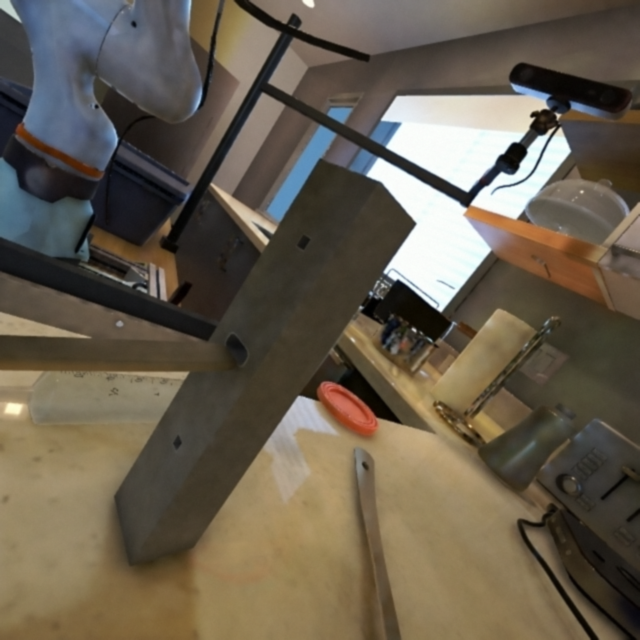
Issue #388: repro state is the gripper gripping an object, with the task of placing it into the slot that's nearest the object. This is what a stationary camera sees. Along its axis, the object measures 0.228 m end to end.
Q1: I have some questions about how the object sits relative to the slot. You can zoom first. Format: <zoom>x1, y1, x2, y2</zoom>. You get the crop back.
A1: <zoom>90, 250, 290, 450</zoom>
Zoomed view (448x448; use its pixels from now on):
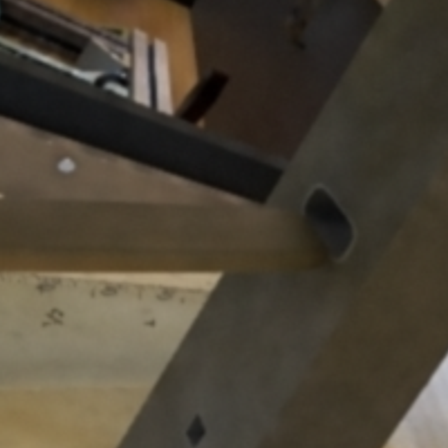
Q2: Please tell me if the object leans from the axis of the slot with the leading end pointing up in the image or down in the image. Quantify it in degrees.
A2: Up, 9°
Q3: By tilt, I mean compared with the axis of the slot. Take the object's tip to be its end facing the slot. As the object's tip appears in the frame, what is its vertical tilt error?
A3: Tip tilted up
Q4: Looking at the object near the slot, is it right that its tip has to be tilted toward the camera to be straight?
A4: No
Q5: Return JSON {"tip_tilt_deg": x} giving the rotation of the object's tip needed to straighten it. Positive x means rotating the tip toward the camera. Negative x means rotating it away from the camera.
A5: {"tip_tilt_deg": -4}
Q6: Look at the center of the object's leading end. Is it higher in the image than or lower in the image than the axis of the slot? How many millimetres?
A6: Lower, 4 mm
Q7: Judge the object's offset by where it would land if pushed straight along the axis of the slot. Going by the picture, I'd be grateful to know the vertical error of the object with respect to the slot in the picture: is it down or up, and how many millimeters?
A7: Down, 4 mm
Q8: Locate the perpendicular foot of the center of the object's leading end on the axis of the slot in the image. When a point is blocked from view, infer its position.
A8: [326, 221]
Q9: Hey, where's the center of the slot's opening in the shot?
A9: [327, 221]
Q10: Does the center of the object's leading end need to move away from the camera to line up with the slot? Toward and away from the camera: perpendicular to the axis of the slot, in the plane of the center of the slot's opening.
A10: No
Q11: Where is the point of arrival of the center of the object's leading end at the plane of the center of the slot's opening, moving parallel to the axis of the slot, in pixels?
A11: [317, 240]
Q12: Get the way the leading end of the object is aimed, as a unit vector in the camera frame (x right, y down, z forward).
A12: [0.68, 0.10, 0.73]
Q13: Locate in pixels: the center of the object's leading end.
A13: [316, 240]
